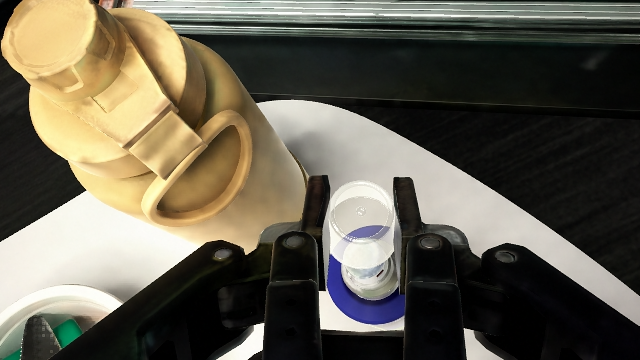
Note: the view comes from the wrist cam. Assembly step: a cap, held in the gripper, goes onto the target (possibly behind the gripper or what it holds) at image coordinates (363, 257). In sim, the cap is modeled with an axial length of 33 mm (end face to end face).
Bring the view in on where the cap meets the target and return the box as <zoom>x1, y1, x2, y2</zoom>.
<zoom>280, 160, 440, 320</zoom>
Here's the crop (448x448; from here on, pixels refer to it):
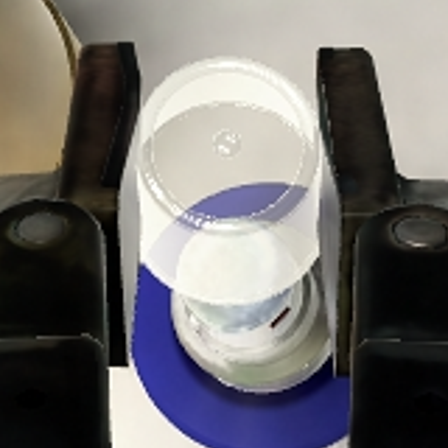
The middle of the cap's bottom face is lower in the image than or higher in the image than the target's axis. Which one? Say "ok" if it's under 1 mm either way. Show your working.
Lower end at (227, 201), target at (234, 274)
Gap along the axis ≈ 29.6 mm
Pushed straight on, it lands at (249, 240)
Its miss has a component of 33.6 px toward the top of the picture
Scale that way ≈ 6.65 px/mm
Offset = 33.6 / 6.65 = 5.1 mm
Answer: higher
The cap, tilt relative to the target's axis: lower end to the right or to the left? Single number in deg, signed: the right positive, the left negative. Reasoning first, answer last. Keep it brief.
Lower end at (227, 201)
30 mm back along its center line: (227, 149)
If it were straight, that would be at (199, 149)
The difference has a component of 27.5 px to the right
At about 8.8 px/mm, that's 27.5 / 8.8 = 3.1 mm
Its tail end leans asin(3.1 / 30) = 6° that way, so its lower end points to the left
Answer: -6
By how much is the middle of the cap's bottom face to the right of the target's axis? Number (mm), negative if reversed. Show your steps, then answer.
Lower end at (227, 201), target at (234, 274)
Gap along the axis ≈ 29.6 mm
Pushed straight on, it lands at (249, 240)
Its miss has a component of 15.5 px to the right
Scale that way ≈ 6.68 px/mm
Offset = 15.5 / 6.68 = 2.3 mm
Answer: +2.3
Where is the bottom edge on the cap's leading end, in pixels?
(230, 306)
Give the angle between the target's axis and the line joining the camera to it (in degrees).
10
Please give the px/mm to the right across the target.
6.7
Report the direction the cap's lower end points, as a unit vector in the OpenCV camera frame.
[0.08, 0.29, 0.96]
